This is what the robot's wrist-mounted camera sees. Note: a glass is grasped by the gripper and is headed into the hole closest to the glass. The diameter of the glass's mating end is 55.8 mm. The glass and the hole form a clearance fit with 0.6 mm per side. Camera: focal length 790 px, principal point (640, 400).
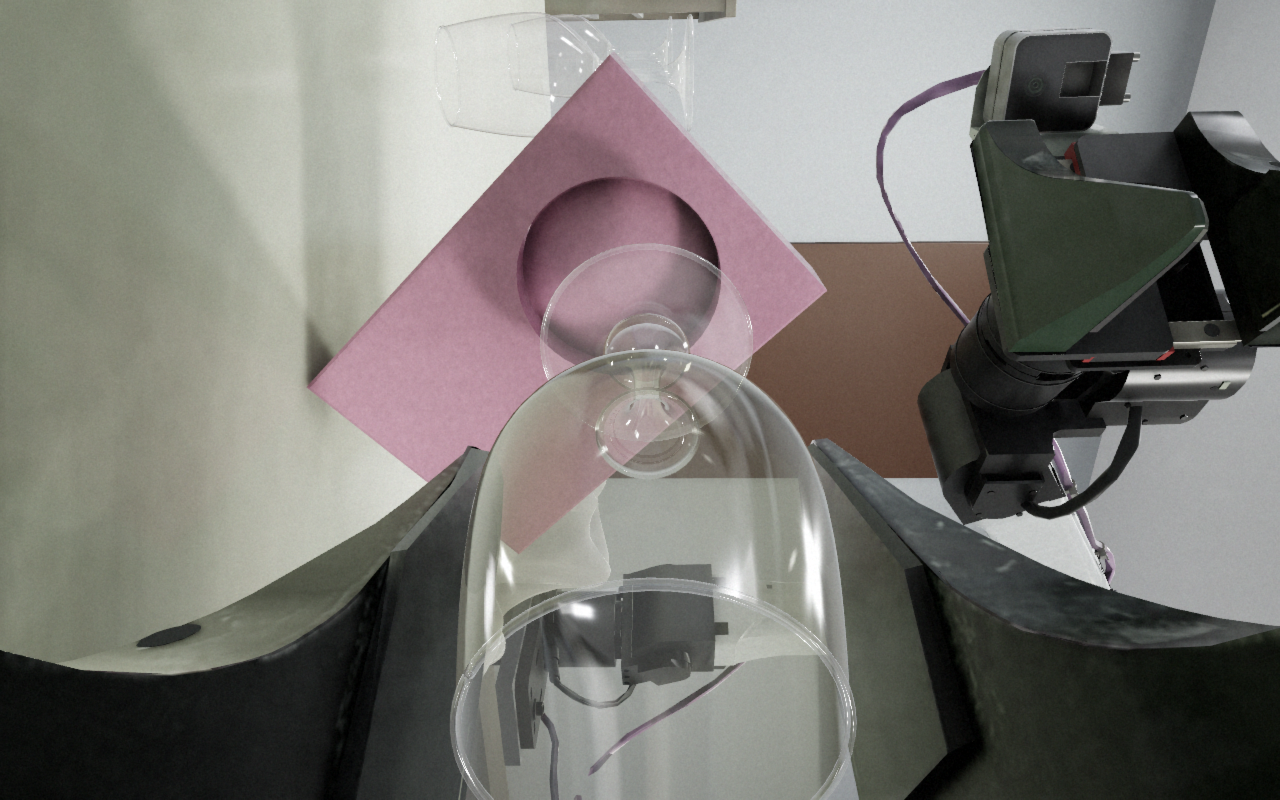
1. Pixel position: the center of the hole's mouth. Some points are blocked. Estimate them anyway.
(618, 281)
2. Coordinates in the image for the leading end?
(646, 346)
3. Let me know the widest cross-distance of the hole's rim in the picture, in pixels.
205 px
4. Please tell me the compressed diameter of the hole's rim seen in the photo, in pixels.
197 px
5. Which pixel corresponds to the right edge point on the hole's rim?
(720, 289)
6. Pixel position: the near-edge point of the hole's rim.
(626, 177)
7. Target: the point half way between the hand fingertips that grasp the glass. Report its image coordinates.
(644, 440)
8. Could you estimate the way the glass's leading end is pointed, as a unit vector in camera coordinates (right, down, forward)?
[0.00, -0.45, 0.89]
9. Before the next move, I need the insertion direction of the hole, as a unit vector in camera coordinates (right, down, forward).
[0.02, -0.43, 0.90]
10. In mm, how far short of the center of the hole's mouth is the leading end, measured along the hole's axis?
19.1 mm
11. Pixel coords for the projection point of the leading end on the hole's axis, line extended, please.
(615, 303)
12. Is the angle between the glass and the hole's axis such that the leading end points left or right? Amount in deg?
Left, 0.9°
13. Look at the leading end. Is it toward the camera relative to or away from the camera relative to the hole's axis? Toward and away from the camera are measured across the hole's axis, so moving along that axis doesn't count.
Away
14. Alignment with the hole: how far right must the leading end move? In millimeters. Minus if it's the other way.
-8.9
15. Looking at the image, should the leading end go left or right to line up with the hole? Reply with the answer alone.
Left
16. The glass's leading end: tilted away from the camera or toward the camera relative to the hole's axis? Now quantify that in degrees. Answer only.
Toward, 0.9°
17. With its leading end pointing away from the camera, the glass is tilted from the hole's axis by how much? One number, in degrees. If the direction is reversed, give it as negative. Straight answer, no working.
-0.9
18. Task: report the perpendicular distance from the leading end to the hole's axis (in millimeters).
14.3 mm
